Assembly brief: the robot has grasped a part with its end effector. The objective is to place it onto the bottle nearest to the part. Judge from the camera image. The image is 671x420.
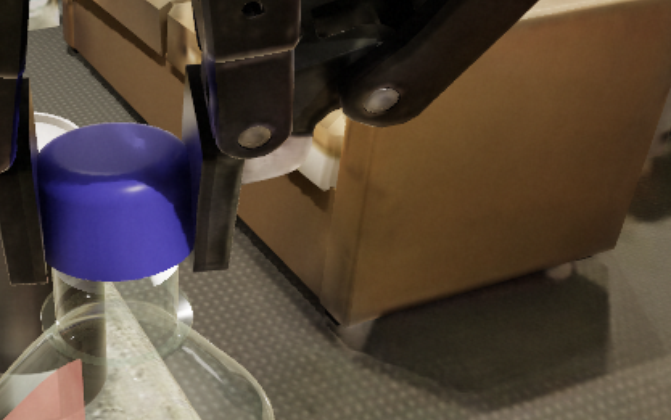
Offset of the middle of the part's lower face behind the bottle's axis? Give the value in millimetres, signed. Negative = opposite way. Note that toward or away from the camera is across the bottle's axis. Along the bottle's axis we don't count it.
0.6

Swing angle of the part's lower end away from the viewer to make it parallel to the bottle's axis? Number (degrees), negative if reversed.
2

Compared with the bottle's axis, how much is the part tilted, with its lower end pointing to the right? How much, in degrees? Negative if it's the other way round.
2

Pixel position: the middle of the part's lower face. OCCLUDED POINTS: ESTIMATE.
x=116, y=239

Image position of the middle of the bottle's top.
x=114, y=257

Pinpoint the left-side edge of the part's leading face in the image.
x=38, y=244

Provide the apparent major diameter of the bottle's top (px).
128

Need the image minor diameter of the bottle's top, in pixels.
72

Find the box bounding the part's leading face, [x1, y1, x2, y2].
[38, 202, 196, 283]

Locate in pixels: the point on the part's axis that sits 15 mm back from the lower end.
x=112, y=171

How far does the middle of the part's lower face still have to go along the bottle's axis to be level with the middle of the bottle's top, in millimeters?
3.7 mm

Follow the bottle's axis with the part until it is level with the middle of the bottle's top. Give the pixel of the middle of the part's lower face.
x=117, y=255

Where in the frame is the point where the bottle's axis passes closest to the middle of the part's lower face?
x=114, y=241
